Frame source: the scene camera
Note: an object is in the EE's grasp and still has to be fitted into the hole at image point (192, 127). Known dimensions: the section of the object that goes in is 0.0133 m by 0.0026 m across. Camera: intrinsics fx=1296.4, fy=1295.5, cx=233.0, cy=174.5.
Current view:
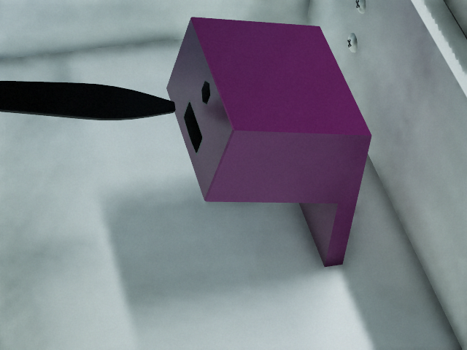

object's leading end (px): (174, 107)
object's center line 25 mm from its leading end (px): (108, 103)
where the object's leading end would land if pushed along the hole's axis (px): (192, 108)
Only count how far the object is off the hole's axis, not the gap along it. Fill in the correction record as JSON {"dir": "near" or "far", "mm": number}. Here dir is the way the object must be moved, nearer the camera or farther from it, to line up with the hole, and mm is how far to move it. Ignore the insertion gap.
{"dir": "near", "mm": 2}
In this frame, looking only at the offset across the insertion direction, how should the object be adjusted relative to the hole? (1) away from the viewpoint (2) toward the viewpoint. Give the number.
2
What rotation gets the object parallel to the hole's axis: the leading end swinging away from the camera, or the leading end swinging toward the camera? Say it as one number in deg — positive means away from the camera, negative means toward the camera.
-3
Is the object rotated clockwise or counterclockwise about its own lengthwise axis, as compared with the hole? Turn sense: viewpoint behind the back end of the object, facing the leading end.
clockwise
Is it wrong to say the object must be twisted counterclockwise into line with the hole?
No
